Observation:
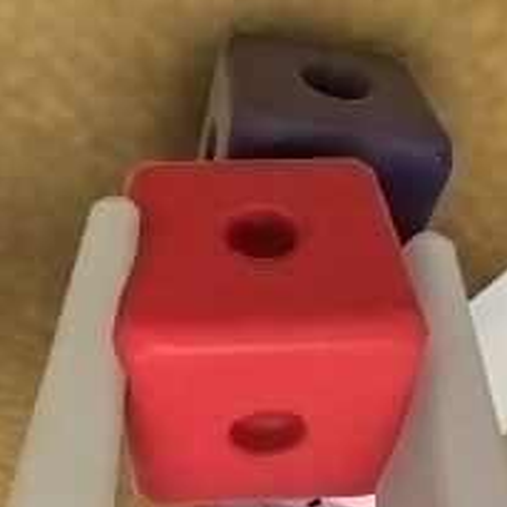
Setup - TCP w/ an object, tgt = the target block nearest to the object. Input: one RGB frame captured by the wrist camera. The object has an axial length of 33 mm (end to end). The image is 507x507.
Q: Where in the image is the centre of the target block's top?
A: (322, 231)
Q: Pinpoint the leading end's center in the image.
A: (247, 245)
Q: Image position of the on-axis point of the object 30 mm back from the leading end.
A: (265, 411)
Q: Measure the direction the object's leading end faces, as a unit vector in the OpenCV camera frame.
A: [-0.06, -0.66, 0.75]
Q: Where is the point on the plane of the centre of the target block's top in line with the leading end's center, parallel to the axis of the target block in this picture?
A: (245, 230)
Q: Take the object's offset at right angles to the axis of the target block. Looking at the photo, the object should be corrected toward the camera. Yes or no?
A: No
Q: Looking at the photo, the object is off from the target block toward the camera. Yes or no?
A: Yes
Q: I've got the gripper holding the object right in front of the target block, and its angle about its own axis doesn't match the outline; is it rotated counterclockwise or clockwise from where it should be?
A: It's rotated 11° counterclockwise from where it should be.
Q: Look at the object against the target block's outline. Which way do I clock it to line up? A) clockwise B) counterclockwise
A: A
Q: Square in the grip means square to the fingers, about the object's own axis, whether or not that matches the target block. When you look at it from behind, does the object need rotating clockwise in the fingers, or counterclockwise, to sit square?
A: clockwise
